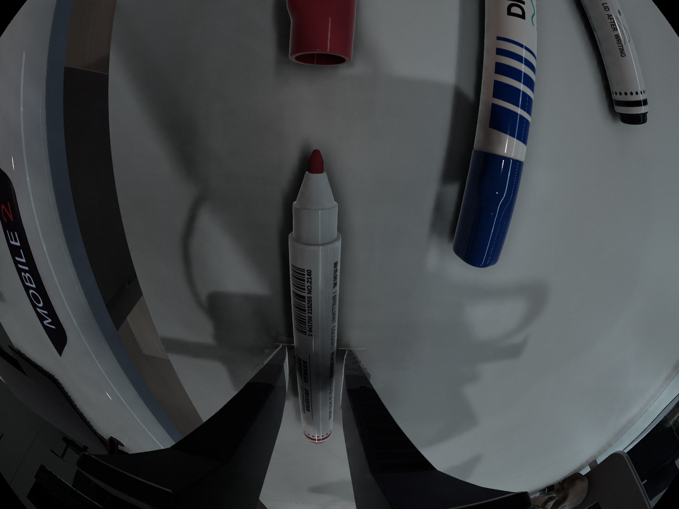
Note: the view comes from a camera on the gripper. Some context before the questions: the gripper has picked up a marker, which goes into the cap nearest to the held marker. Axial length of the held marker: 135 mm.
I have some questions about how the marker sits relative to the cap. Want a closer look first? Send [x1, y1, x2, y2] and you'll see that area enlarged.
[140, 20, 430, 310]
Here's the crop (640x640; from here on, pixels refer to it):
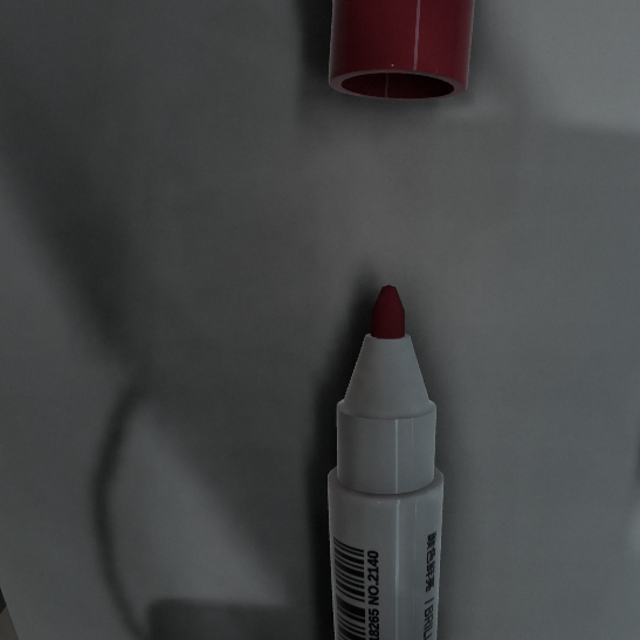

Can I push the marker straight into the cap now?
Yes. It's lined up and straight, so guide it straight in.

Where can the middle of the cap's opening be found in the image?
[397, 86]

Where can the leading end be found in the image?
[389, 284]

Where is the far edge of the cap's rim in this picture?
[396, 98]

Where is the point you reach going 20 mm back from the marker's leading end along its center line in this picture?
[385, 448]

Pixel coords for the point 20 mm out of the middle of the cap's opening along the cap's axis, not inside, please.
[387, 259]

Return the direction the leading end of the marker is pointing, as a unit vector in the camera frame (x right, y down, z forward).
[0.04, -0.90, -0.44]

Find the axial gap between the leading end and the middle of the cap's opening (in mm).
23

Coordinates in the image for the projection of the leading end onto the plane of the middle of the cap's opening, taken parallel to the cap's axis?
[400, 90]
